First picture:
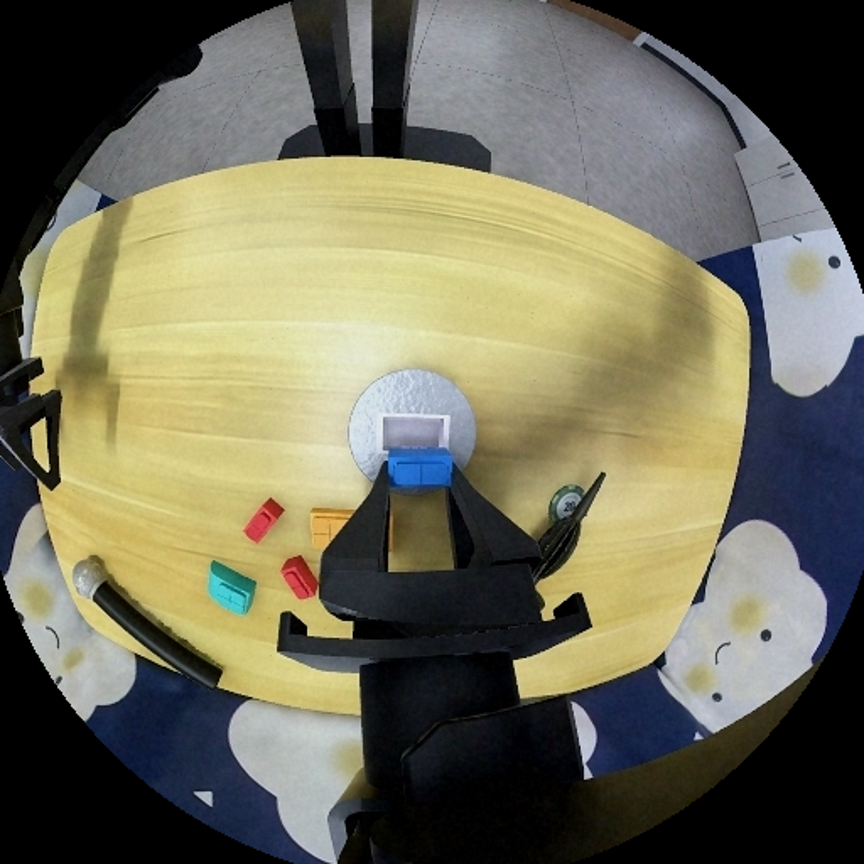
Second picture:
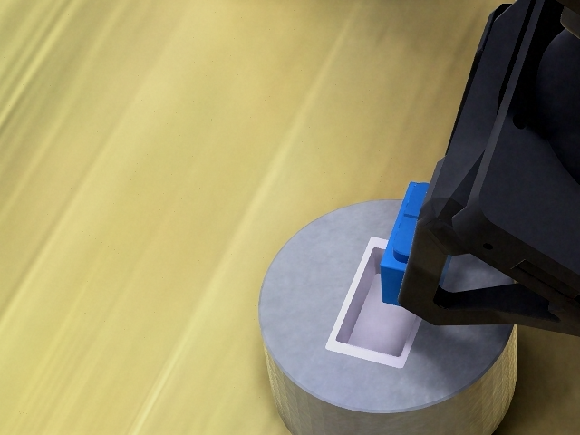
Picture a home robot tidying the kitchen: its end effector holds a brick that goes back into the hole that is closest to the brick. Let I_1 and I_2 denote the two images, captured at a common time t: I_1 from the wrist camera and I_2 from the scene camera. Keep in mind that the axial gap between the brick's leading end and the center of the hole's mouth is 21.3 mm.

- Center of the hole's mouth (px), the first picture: x=413, y=434
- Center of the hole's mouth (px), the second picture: x=386, y=301
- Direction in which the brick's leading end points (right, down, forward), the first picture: [-0.12, -0.17, 0.98]
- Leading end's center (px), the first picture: x=417, y=461

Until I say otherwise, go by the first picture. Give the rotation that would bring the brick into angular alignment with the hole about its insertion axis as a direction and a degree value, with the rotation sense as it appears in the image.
clockwise 1.9 deg

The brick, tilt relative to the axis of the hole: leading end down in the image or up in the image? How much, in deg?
1.1° up
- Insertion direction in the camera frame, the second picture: [0.09, 0.60, 0.80]

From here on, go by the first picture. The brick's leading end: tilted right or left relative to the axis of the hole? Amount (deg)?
0.2° right
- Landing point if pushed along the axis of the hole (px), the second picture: x=424, y=305

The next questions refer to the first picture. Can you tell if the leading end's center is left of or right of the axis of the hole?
Right

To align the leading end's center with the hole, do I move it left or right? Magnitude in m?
0.001 m left
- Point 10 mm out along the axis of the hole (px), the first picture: x=414, y=437
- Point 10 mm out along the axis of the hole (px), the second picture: x=384, y=282
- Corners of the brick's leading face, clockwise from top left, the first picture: x=388, y=447, x=446, y=447, x=445, y=474, x=388, y=475
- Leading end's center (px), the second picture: x=421, y=265
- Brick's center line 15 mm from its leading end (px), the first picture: x=419, y=469
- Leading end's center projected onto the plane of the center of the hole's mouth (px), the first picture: x=414, y=453

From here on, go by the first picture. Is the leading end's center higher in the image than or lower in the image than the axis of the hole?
Lower

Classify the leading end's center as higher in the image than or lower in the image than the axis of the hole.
Lower
